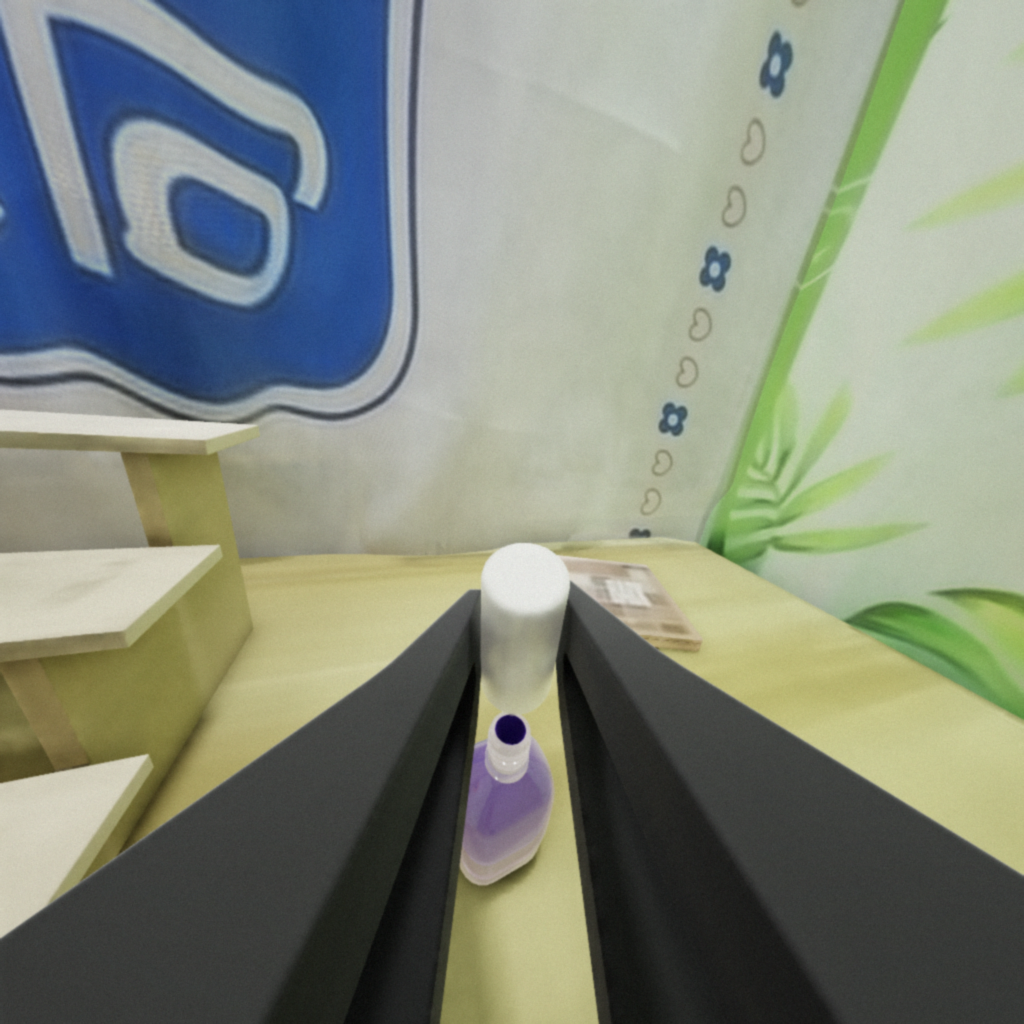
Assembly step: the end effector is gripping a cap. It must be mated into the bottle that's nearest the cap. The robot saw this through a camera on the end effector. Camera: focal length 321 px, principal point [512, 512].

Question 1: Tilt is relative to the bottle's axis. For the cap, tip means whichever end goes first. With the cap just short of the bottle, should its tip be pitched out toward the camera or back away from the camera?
Out toward the camera

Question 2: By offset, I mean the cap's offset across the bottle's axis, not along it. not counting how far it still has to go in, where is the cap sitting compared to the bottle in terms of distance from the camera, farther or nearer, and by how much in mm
farther, 3.2 mm

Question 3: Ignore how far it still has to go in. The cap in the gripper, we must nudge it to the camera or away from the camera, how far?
To the camera, 3.2 mm.

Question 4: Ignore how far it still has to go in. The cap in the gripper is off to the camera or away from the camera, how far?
Away from the camera, 3.2 mm.
